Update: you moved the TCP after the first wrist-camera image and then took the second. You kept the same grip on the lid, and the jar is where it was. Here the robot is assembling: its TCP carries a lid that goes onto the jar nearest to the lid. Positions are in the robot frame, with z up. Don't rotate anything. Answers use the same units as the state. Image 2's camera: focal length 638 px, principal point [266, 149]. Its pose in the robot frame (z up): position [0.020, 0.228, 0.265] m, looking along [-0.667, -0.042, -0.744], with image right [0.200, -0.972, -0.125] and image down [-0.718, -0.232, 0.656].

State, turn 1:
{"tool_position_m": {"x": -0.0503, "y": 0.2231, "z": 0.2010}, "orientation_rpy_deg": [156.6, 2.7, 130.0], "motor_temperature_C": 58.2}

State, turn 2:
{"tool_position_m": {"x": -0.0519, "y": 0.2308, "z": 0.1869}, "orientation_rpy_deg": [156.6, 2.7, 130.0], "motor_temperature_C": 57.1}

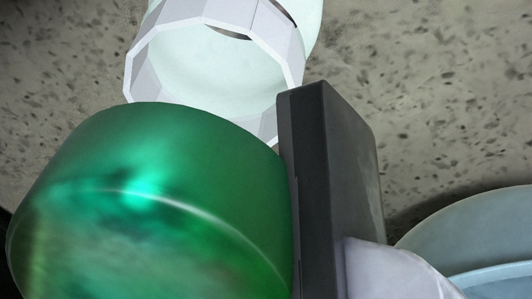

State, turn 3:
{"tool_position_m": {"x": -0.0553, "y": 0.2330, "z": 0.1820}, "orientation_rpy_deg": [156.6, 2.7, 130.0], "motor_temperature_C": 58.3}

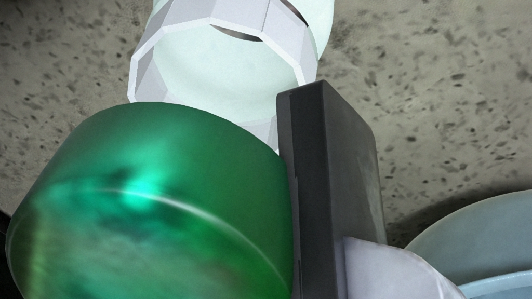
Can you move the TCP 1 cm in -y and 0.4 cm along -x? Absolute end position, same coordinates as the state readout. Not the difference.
{"x": -0.0593, "y": 0.2230, "z": 0.1820}
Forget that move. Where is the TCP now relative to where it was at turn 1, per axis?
{"x": -0.0050, "y": 0.0099, "z": -0.0190}
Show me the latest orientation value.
[156.6, 2.7, 130.0]
